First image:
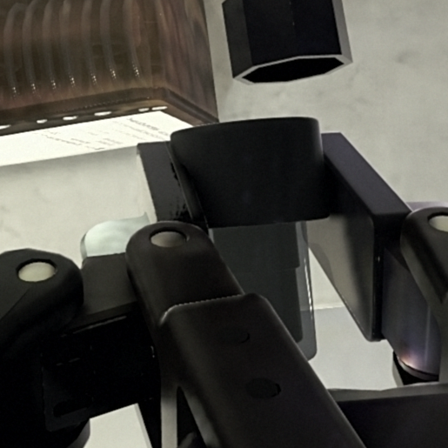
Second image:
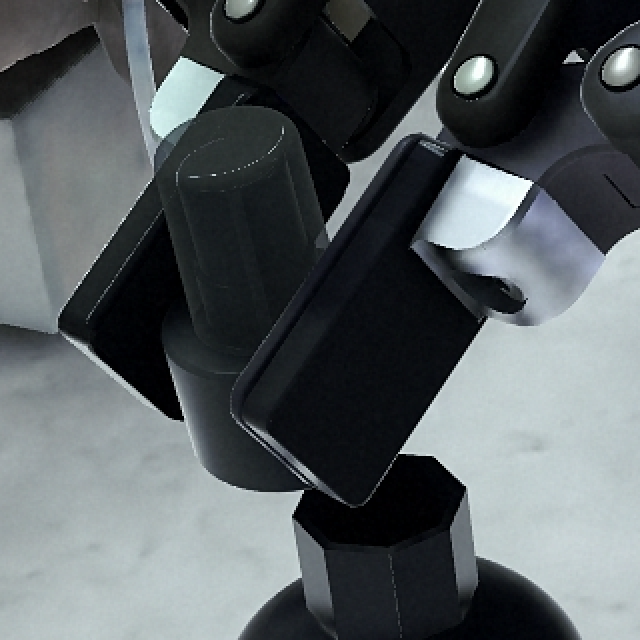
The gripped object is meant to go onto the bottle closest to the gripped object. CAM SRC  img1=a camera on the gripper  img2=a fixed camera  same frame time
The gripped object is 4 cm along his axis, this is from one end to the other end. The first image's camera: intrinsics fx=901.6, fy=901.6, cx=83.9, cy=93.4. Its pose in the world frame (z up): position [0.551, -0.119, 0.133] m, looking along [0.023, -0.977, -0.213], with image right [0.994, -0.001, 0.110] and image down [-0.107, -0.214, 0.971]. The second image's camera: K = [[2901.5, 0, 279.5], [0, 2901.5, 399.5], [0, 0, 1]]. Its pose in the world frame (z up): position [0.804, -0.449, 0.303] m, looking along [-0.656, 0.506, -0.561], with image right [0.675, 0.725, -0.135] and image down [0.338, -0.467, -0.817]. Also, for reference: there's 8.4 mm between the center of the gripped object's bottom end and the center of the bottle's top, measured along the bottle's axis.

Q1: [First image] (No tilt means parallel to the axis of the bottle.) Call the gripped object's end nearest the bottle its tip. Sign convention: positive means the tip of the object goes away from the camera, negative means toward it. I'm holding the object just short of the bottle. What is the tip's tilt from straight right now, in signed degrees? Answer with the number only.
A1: -4
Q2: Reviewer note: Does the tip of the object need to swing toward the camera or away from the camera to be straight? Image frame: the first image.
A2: The tip needs to swing 4° away from the camera.
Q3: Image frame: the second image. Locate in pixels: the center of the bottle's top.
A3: (379, 501)
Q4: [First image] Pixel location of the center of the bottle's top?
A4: (291, 70)
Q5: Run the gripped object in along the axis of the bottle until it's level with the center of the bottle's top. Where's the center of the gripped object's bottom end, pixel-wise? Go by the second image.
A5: (309, 482)
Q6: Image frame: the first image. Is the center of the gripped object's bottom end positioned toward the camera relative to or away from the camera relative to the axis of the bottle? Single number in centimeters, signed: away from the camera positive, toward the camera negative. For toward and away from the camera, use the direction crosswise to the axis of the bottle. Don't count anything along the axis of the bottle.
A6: +0.03
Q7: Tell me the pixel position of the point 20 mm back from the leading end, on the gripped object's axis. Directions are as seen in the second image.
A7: (263, 289)
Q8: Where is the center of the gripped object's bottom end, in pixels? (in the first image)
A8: (243, 125)
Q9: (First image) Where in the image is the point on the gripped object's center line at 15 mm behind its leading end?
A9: (252, 211)
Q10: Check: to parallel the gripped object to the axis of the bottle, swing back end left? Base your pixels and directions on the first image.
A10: No
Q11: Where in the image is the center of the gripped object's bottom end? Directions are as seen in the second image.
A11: (300, 425)
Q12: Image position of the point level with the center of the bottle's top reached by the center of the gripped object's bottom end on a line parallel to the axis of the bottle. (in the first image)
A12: (236, 79)
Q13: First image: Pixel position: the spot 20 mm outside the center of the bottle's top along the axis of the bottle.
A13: (310, 183)
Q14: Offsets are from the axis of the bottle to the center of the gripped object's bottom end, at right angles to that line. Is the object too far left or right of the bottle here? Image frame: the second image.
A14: left
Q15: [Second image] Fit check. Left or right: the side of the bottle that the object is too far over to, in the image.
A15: Left
